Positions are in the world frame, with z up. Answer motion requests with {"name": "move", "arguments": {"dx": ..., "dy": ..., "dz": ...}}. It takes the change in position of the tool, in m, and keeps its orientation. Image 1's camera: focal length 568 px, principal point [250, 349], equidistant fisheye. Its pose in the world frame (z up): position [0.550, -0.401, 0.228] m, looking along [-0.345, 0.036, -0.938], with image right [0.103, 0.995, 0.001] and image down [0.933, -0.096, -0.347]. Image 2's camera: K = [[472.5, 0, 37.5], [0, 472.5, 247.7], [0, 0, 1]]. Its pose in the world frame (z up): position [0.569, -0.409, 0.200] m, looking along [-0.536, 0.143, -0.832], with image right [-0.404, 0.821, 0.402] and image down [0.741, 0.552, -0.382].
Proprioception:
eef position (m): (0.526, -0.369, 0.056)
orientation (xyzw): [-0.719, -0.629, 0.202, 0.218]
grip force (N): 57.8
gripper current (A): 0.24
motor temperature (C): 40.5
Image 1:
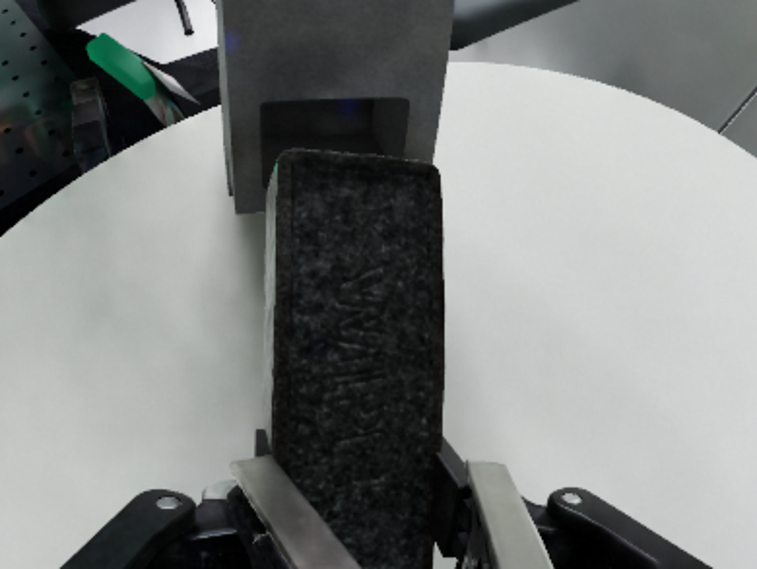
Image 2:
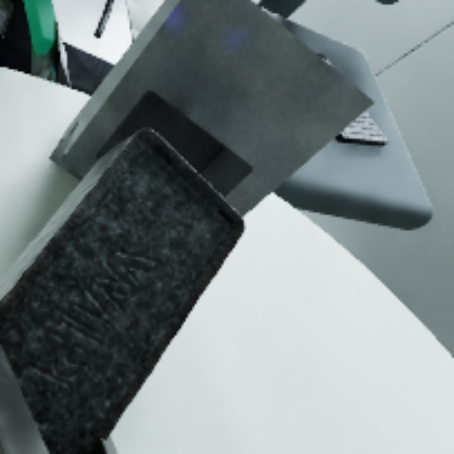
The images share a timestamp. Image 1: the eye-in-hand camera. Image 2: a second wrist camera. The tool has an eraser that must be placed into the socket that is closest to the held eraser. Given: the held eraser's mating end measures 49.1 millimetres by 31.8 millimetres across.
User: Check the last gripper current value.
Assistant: 0.24 A
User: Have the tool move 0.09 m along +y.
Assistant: {"name": "move", "arguments": {"dx": 0.000, "dy": 0.090, "dz": 0.000}}
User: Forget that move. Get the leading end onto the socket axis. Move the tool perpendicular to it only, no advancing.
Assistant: {"name": "move", "arguments": {"dx": 0.000, "dy": 0.000, "dz": 0.000}}
